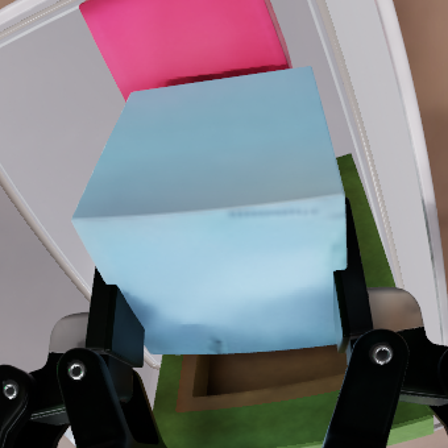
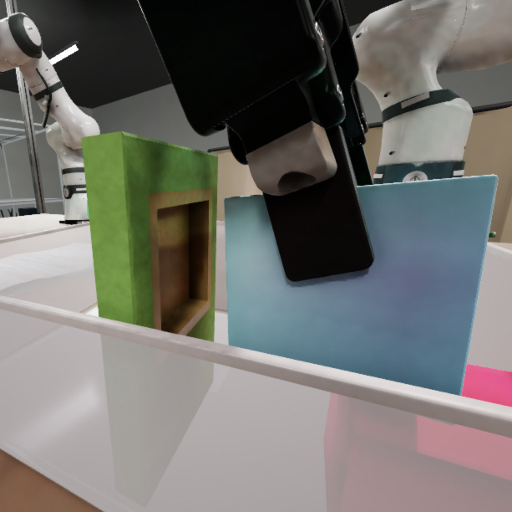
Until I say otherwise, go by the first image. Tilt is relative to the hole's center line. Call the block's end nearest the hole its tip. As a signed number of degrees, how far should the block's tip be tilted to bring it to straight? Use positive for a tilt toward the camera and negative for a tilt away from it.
+7°
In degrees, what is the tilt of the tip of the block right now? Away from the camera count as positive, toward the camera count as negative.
+7°
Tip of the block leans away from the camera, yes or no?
Yes
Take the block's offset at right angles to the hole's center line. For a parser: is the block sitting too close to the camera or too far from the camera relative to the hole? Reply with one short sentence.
It is too close to the camera.
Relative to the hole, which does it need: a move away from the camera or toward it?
away
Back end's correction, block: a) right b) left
b
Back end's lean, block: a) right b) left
a
